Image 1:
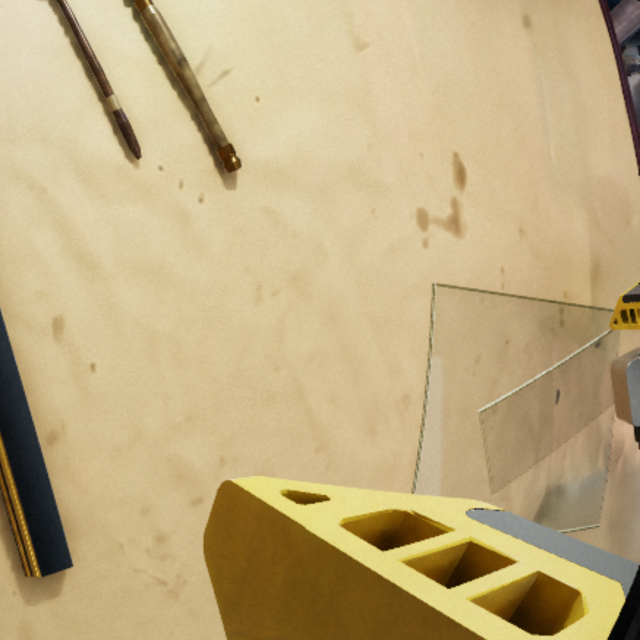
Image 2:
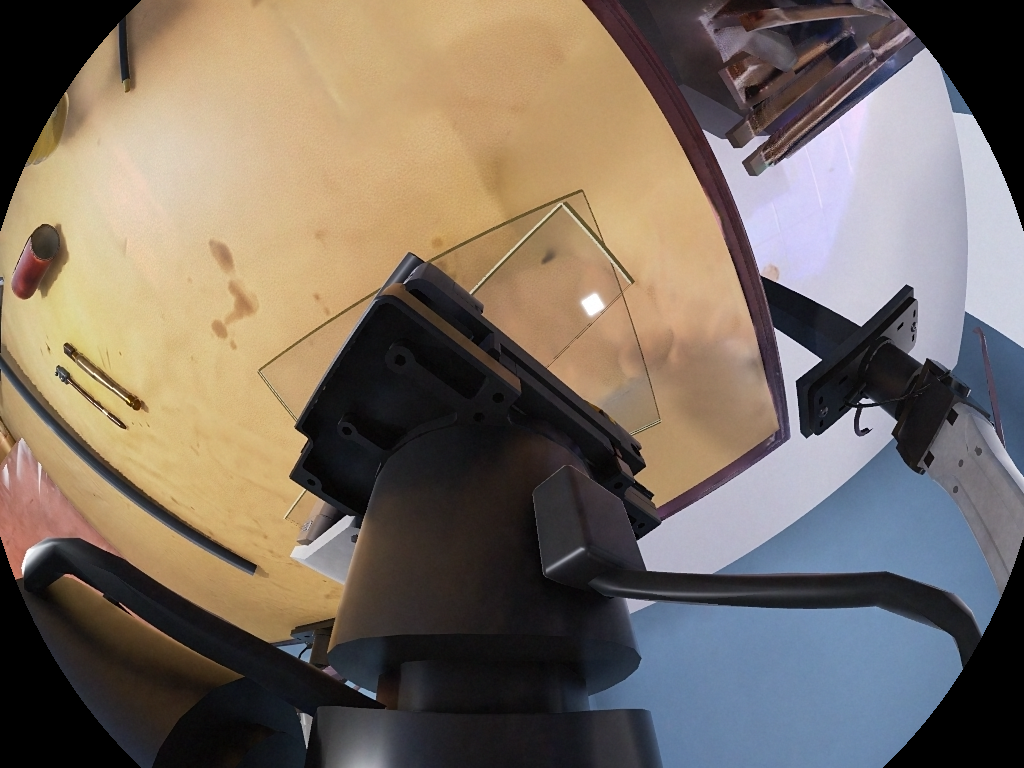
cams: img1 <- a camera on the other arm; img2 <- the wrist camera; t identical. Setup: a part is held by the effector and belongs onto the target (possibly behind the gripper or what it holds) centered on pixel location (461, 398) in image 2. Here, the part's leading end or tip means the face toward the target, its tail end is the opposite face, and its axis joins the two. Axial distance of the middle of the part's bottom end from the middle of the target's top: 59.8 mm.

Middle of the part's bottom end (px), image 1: (587, 385)
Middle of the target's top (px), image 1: (533, 420)
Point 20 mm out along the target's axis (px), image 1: (551, 421)
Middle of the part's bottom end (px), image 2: (419, 427)
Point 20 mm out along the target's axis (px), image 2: (459, 415)
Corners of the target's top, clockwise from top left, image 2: (256, 370), (582, 187), (661, 422), (393, 526)
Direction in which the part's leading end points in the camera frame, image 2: [-0.09, -0.44, 0.90]
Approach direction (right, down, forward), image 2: [-0.07, -0.49, 0.87]
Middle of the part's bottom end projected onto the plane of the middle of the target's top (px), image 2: (431, 374)
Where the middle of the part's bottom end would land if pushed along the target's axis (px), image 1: (530, 385)
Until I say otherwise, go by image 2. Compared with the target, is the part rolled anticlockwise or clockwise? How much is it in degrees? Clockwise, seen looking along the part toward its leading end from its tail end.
Anticlockwise, 20 degrees
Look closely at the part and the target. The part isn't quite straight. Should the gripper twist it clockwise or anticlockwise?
clockwise
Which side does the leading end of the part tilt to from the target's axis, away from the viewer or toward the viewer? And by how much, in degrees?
Away, 4 degrees
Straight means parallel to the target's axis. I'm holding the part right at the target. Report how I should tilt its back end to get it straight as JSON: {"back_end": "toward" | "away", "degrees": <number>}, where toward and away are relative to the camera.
{"back_end": "away", "degrees": 4}
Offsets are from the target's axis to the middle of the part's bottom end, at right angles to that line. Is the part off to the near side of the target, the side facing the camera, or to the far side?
near
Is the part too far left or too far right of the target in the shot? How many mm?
Left, 22.4 mm
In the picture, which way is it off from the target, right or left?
left
